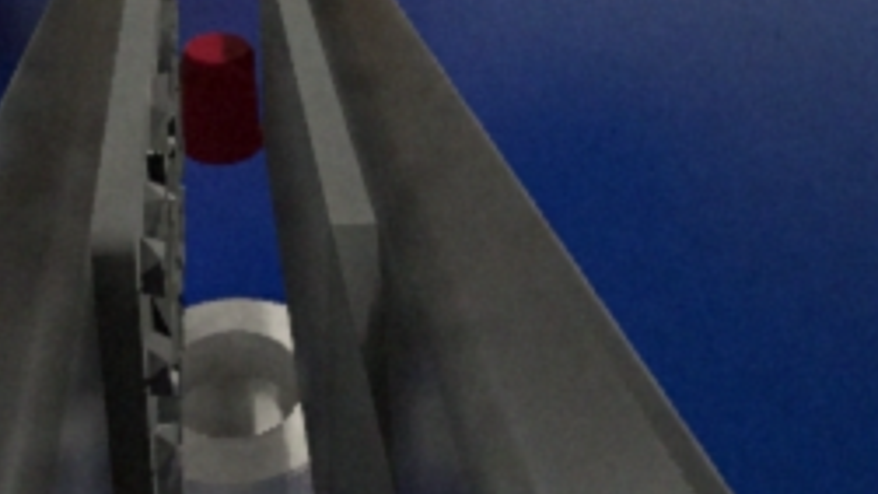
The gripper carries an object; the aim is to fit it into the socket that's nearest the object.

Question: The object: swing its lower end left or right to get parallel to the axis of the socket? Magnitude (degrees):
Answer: Right, 1 deg
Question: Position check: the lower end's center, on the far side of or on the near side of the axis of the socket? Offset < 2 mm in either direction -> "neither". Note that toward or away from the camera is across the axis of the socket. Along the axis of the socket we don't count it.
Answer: Far side
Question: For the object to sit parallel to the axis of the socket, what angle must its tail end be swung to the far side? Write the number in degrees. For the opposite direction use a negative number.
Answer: 2
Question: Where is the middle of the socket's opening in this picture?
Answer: [232, 380]
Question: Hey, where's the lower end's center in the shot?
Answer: [221, 141]
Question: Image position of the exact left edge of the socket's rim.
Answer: [160, 386]
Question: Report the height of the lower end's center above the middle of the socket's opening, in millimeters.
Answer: 22.8 mm
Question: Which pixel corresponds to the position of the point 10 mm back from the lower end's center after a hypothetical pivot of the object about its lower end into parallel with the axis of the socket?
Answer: [215, 45]
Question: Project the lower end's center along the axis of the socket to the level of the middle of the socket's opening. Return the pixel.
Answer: [233, 333]
